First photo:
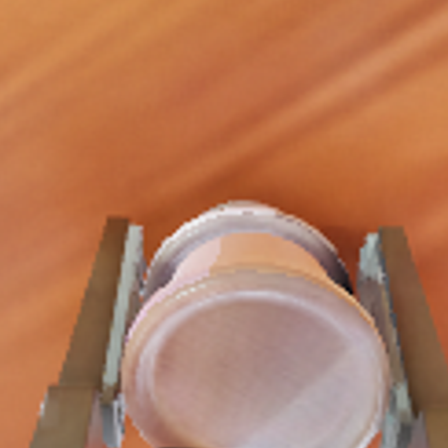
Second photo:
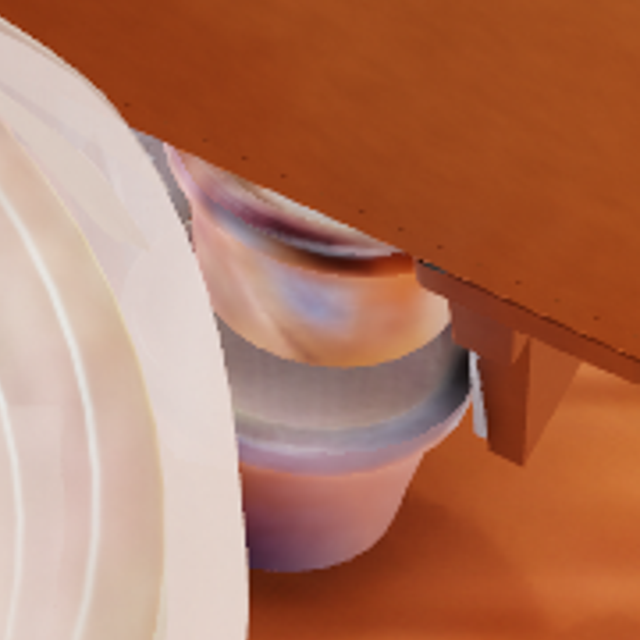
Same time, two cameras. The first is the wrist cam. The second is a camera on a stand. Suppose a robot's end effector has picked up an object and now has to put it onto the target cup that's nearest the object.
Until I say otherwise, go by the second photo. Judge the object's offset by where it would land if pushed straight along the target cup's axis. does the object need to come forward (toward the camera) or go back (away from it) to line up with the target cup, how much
forward, 4.2 mm

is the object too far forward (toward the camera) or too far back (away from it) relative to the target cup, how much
too far back, 4.2 mm

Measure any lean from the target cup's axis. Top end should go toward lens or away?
away

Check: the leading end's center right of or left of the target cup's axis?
right

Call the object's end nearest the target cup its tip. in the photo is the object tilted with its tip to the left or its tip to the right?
right
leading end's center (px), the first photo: (249, 302)
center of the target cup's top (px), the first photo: (246, 314)
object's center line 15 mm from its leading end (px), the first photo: (251, 349)
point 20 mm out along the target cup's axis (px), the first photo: (250, 370)
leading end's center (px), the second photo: (328, 275)
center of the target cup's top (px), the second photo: (302, 320)
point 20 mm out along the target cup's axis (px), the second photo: (331, 187)
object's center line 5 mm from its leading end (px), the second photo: (333, 244)
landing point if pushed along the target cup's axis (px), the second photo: (323, 300)
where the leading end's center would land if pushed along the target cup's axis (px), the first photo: (248, 293)
